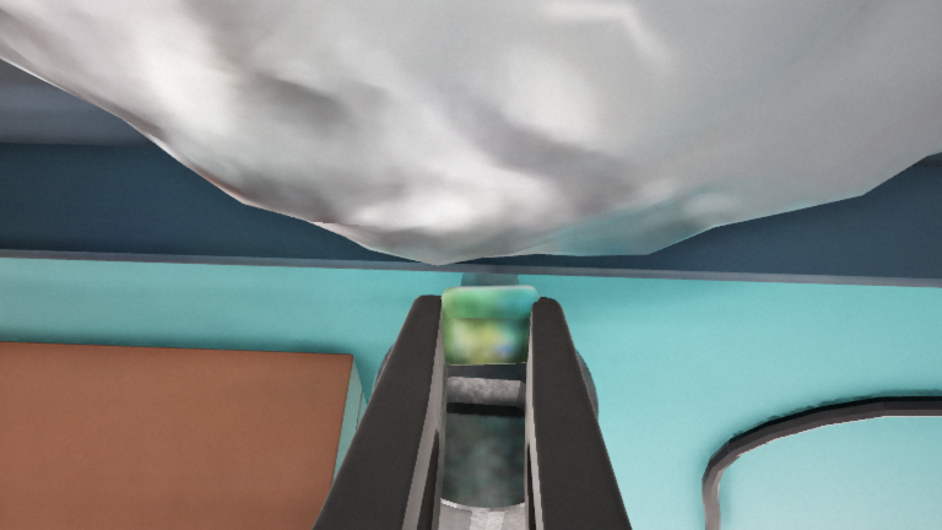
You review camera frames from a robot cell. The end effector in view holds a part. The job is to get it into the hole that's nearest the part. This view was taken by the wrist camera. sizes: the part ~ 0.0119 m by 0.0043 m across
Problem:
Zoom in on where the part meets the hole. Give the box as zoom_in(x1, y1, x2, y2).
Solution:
zoom_in(380, 240, 610, 470)
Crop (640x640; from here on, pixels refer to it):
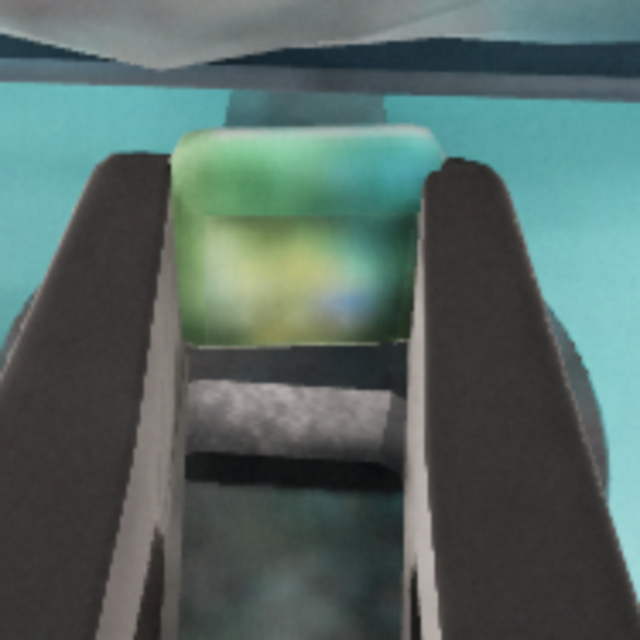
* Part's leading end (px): [297, 319]
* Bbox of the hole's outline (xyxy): [162, 381, 423, 493]
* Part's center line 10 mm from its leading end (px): [306, 202]
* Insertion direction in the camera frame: [-0.04, 0.61, 0.79]
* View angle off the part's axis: 30°
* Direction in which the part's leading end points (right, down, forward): [-0.02, 0.60, 0.80]
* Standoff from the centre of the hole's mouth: 13.4 mm
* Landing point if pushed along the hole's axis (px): [282, 450]
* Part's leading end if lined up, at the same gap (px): [309, 304]
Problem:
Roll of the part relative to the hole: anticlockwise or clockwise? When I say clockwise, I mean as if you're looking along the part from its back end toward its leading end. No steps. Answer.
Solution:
Anticlockwise
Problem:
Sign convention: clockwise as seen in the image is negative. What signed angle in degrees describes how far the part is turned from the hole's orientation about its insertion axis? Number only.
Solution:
5
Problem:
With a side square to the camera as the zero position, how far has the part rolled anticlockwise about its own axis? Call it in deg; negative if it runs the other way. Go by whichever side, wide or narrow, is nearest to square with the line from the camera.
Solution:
7
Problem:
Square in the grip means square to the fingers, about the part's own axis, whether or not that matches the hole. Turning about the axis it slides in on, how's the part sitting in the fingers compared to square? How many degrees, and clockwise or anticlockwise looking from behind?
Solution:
5 degrees anticlockwise
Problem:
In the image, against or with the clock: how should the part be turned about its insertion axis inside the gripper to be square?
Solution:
with the clock
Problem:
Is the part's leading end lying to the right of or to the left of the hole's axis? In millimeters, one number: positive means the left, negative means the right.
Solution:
0.5
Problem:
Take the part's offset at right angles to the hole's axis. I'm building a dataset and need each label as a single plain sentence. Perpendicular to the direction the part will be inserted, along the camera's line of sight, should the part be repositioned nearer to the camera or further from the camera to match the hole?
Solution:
It should be repositioned further from the camera.
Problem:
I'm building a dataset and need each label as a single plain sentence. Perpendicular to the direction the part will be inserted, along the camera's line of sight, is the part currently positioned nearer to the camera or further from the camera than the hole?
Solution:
It is positioned nearer to the camera.
